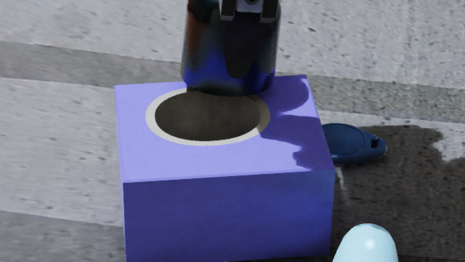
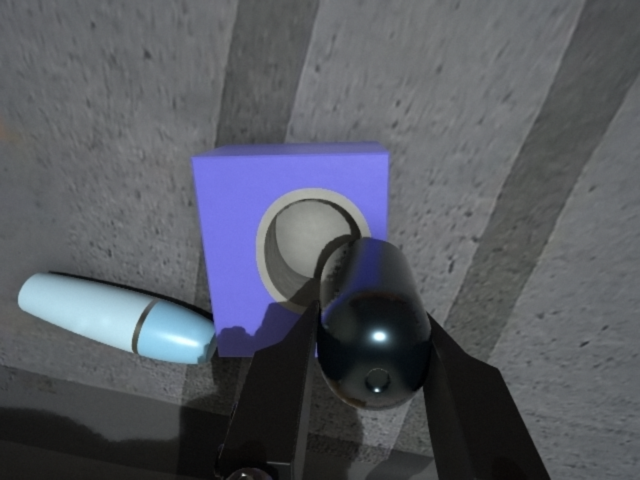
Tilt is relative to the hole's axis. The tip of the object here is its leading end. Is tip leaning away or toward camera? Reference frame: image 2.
toward

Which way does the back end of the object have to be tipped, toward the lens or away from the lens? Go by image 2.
Toward the lens

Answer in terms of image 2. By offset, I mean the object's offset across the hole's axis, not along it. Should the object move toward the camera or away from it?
toward

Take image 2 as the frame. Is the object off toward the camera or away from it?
away

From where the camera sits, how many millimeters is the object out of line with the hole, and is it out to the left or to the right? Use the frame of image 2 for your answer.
18.0 mm, to the right

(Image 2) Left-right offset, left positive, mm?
-18.0 mm
